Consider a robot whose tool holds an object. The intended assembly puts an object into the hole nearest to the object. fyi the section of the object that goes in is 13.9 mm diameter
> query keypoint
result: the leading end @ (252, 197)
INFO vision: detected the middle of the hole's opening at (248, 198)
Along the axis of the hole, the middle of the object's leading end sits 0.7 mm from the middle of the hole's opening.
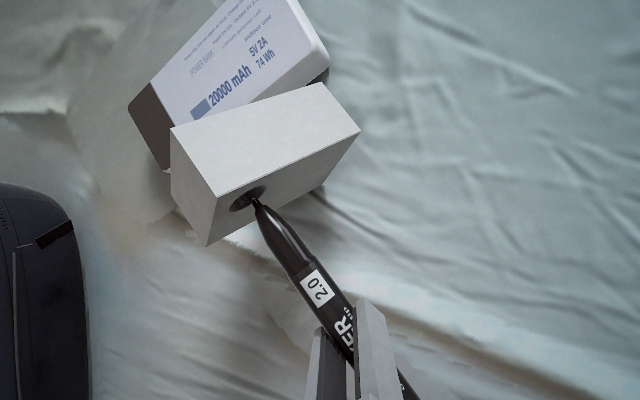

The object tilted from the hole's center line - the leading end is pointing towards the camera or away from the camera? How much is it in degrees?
Towards, 0.2°

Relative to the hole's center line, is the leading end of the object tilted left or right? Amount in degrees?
Left, 0.7°

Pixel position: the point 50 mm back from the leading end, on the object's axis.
(318, 289)

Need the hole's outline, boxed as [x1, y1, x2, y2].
[231, 186, 264, 210]

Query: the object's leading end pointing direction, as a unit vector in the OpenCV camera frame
[-0.60, -0.78, 0.18]

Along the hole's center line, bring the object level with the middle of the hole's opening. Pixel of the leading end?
(251, 196)
